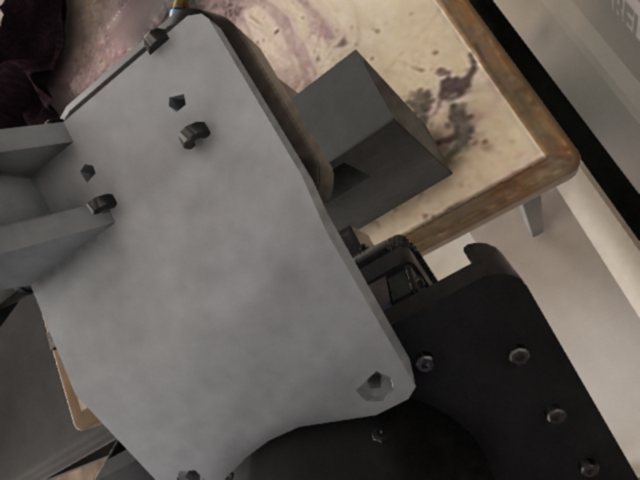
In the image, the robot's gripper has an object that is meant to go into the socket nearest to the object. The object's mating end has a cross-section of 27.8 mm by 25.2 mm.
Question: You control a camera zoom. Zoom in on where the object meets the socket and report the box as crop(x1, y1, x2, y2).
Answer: crop(240, 140, 450, 350)
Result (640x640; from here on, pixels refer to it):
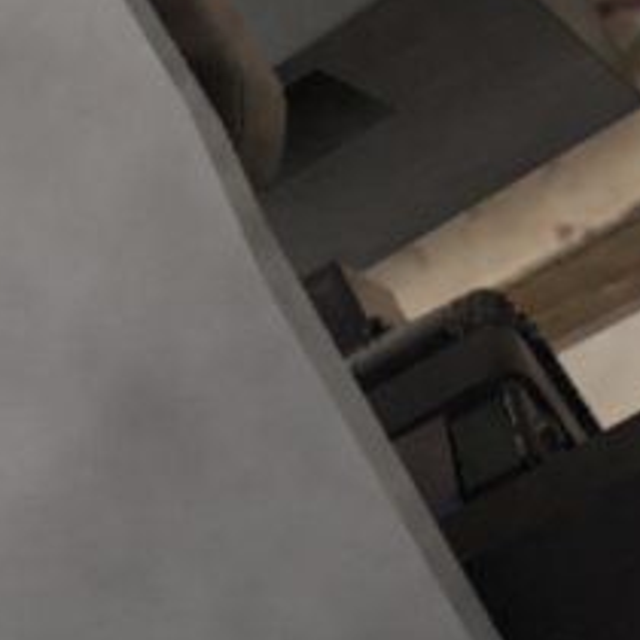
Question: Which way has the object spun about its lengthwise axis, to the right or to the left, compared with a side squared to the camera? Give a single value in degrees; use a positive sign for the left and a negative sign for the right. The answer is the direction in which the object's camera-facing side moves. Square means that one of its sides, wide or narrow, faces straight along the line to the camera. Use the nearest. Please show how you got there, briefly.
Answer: Across its leading end, its midline runs from (212, 357) to (365, 274)
Square to the camera, that would run from (206, 354) to (368, 278)
So it's rolled about 14° to the left
Answer: 14
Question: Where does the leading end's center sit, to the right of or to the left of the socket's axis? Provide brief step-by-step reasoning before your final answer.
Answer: Leading end at (287, 316), socket at (283, 140)
Gap along the axis ≈ 22.7 mm
Pushed straight in, it lands at (222, 176)
Its miss has a component of 70.2 px to the left
Scale that way ≈ 7.09 px/mm
Offset = 70.2 / 7.09 = 9.9 mm
Answer: Left
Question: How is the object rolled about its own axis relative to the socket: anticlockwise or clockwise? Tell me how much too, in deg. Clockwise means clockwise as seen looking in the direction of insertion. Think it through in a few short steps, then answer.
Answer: Across its leading end, its midline runs from (212, 357) to (365, 274)
Matched to the socket, that would run from (217, 358) to (360, 272)
So it's rolled about 8° clockwise
Answer: Clockwise, 8°
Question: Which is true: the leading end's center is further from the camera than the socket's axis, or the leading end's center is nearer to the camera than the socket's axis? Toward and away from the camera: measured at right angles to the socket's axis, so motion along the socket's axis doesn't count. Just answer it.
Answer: Further
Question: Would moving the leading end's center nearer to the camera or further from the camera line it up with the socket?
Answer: Nearer
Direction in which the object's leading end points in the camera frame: [-0.40, -0.87, 0.27]
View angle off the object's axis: 75°
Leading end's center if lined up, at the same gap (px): (351, 281)
